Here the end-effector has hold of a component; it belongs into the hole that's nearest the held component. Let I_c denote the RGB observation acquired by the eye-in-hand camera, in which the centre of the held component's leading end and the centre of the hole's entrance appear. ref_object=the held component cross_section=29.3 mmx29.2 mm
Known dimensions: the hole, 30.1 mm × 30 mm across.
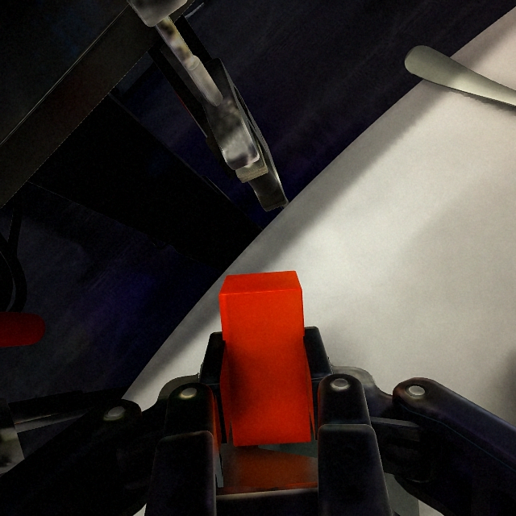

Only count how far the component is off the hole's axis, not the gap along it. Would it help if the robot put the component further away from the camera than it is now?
No
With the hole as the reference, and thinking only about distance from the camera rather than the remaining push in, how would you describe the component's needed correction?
Closer to the camera
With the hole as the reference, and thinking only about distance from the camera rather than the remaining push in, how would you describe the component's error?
Further from the camera than the target
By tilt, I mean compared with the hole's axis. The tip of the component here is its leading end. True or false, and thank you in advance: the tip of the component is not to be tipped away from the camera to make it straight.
False
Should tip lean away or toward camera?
away
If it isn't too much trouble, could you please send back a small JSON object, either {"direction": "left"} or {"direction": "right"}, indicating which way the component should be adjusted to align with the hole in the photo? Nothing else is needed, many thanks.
{"direction": "right"}
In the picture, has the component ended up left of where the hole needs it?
Yes
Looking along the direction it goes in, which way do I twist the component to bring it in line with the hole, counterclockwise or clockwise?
Twist it 17.0° clockwise.
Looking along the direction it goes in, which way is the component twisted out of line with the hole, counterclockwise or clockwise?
It's twisted 17.0° counterclockwise out of line.
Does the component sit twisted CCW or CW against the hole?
It sits twisted 17.0° CCW.
